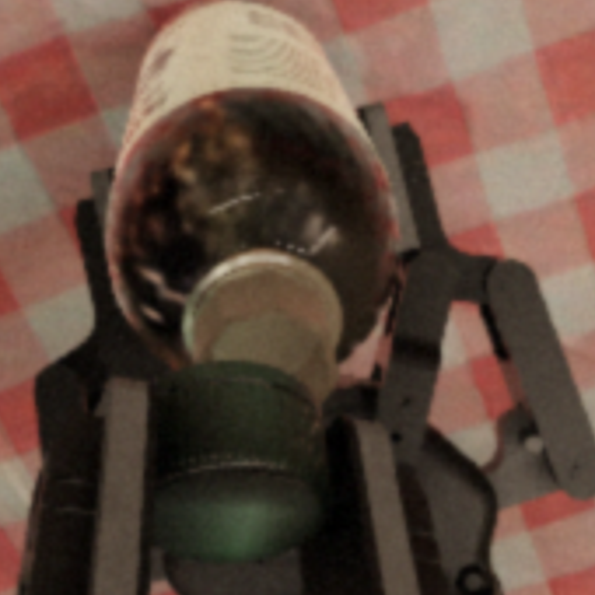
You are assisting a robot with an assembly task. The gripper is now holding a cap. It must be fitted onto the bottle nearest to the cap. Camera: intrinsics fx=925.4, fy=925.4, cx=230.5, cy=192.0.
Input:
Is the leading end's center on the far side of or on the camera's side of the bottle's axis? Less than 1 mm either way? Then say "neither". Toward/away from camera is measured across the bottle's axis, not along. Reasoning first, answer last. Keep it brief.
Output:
Leading end at (226, 417), bottle at (267, 370)
Gap along the axis ≈ 8.3 mm
Pushed straight on, it lands at (225, 388)
Its miss has a component of 14.9 px away from the camera
Scale that way ≈ 5.17 px/mm
Offset = 14.9 / 5.17 = 2.9 mm
=> far side

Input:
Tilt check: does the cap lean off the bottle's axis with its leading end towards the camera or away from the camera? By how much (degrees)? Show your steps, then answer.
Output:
Leading end at (226, 417)
10 mm back along its center line: (228, 474)
If it were straight, that would be at (227, 457)
The difference has a component of 19.2 px away from the camera
At about 5.53 px/mm, that's 19.2 / 5.53 = 3.5 mm
Its back end leans asin(3.5 / 10) = 20° that way, so its leading end points towards the camera
=> 20 degrees towards

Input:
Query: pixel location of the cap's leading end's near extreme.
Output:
(220, 359)

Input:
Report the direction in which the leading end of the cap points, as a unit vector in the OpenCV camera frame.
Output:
[-0.03, -0.66, 0.75]

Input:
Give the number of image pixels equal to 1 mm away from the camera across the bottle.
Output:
5.2
